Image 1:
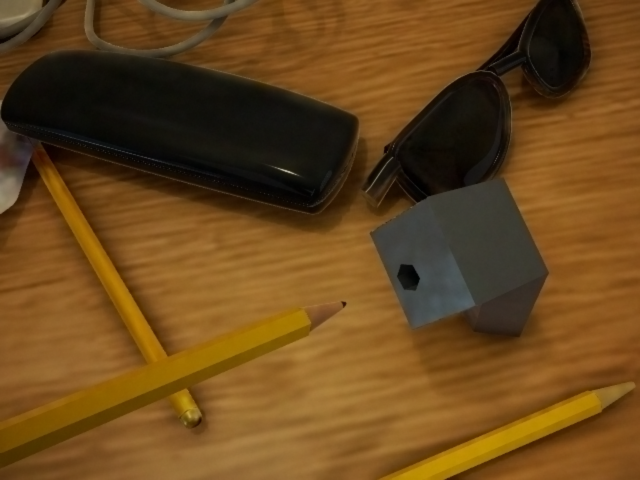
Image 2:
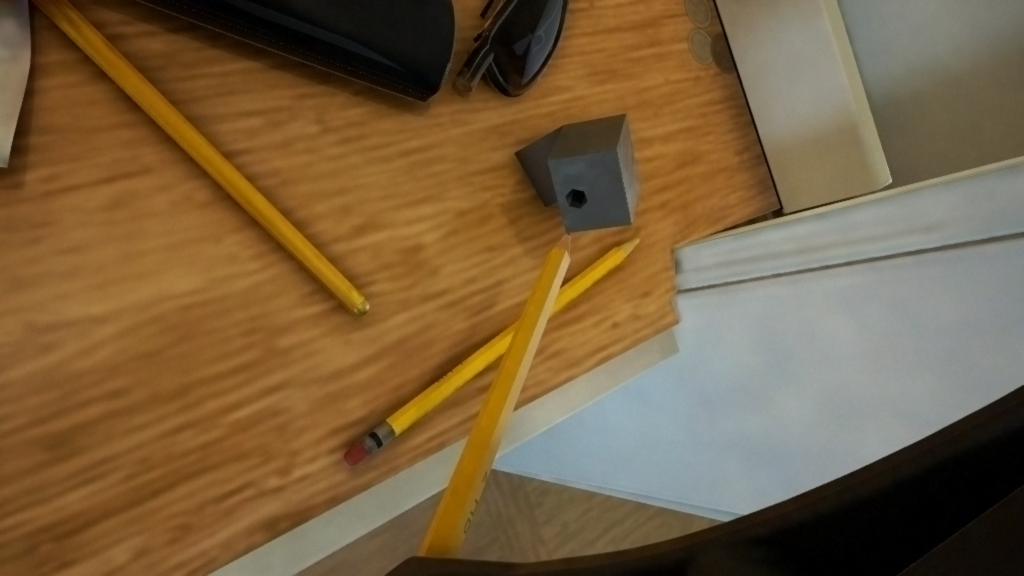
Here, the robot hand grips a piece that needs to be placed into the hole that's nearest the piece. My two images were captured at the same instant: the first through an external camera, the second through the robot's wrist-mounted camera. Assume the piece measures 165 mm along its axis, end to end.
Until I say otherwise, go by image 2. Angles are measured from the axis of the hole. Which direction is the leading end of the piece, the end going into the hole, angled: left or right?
right
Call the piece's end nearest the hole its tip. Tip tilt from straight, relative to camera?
2° toward the camera.
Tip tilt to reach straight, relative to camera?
2° away from the camera.
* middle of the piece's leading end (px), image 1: [345, 303]
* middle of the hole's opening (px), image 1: [408, 277]
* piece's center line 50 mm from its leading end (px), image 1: [167, 376]
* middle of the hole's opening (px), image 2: [576, 198]
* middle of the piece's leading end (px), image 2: [568, 234]
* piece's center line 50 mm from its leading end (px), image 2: [531, 324]
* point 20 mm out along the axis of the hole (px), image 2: [567, 224]
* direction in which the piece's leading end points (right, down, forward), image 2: [0.28, -0.58, 0.77]
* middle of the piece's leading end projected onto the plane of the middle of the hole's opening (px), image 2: [580, 199]
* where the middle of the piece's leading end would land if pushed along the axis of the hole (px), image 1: [412, 278]
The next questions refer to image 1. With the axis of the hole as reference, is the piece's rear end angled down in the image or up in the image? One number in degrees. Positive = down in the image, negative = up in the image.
1
